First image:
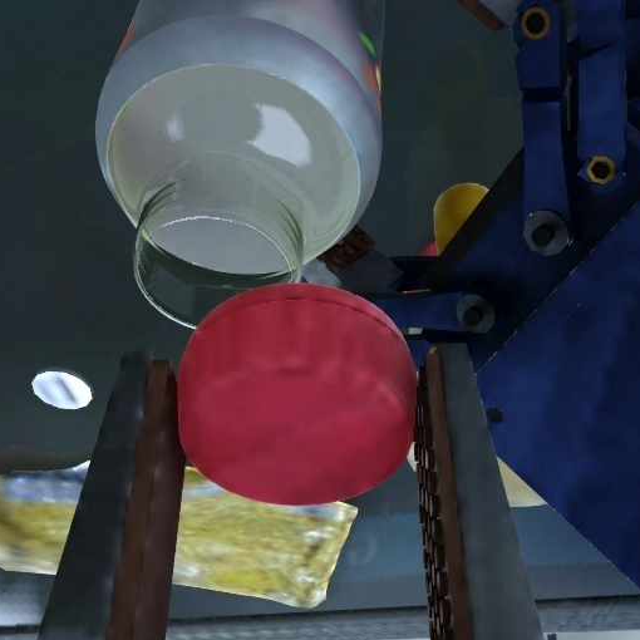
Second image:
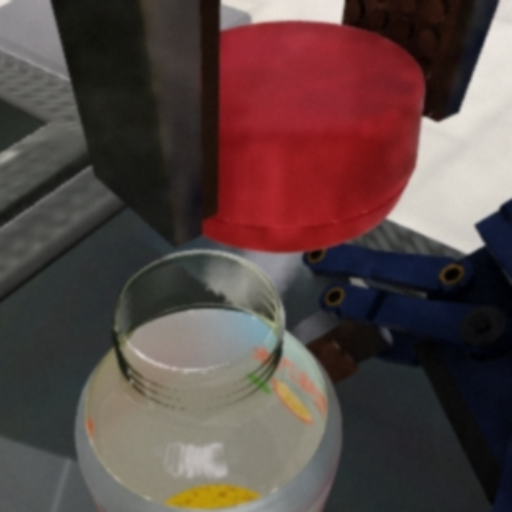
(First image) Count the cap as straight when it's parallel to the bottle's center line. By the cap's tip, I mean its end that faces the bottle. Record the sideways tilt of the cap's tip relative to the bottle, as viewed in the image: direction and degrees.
Left, 3°

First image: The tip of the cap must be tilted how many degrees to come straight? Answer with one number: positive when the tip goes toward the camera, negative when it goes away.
+3°

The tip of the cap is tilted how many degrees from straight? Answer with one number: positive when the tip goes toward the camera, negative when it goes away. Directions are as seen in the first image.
-3°

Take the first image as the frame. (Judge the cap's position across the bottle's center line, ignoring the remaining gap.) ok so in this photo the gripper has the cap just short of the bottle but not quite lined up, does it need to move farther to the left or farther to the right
farther to the left
